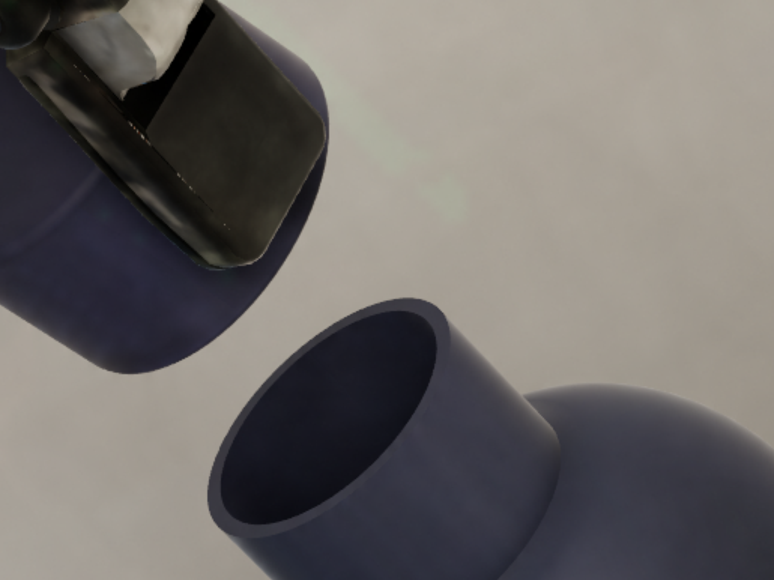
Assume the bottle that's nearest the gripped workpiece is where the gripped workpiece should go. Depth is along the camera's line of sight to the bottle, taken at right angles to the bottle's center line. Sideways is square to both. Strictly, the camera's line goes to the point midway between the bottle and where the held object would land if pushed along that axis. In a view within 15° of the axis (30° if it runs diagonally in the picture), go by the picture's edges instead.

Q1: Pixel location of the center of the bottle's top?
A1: (327, 416)
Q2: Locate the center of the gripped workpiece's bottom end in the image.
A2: (201, 213)
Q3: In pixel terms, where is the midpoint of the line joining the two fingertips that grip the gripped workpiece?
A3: (151, 234)
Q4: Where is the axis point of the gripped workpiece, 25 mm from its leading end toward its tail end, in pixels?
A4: (44, 109)
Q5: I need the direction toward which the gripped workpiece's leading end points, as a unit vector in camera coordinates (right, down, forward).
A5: [0.70, 0.48, 0.53]
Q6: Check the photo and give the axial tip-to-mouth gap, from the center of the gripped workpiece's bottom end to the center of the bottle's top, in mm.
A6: 30.4 mm
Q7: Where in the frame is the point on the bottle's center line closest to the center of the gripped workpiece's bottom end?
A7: (163, 248)
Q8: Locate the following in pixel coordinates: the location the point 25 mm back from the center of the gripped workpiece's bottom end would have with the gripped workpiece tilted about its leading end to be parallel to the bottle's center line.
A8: (61, 69)
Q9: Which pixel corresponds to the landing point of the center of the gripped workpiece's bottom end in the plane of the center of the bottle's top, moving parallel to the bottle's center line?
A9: (365, 382)
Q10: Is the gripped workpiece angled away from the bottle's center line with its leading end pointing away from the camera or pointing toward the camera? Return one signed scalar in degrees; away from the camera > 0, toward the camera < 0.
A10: 8
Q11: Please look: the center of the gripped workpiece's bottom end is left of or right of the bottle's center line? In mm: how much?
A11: Right, 5.9 mm
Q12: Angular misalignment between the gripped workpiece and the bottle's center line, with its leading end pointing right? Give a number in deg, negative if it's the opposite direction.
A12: 10
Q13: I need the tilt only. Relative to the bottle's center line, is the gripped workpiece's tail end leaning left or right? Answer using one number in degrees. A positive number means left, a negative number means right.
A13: 10
